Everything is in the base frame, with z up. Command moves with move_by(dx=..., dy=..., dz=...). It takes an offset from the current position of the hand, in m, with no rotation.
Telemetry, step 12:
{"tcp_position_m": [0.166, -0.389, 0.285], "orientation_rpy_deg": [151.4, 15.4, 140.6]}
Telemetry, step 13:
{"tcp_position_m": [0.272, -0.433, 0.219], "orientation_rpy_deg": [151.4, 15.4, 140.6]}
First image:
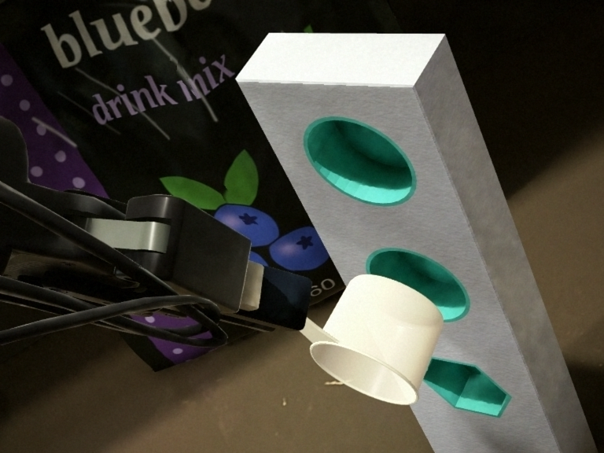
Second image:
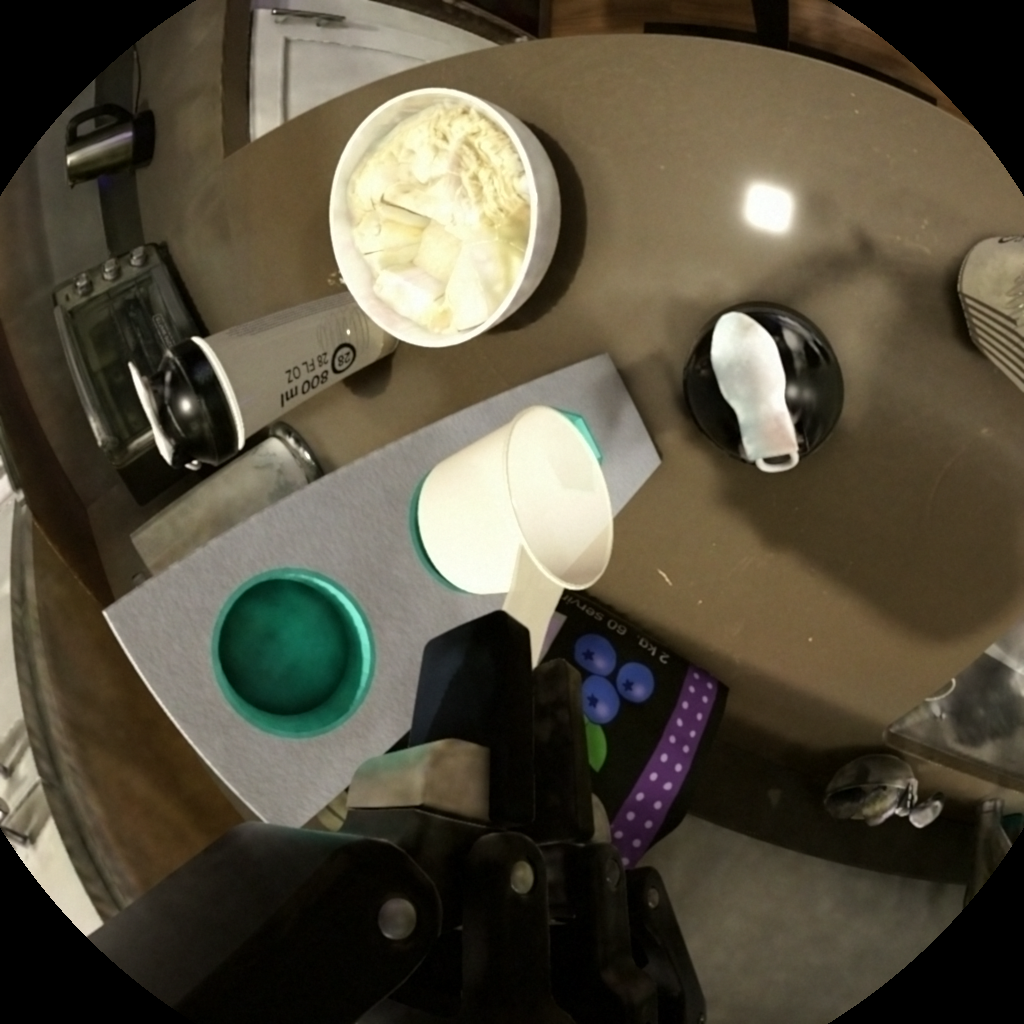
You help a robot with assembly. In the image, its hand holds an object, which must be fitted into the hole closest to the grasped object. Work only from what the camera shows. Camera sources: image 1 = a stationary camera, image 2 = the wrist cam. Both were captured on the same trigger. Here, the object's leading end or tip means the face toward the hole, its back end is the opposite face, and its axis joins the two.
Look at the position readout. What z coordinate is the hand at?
0.219
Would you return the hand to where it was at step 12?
move_by(dx=-0.106, dy=0.044, dz=0.066)
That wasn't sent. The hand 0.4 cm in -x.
move_by(dx=-0.004, dy=0.000, dz=0.000)
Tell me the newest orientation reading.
[151.4, 15.4, 140.6]
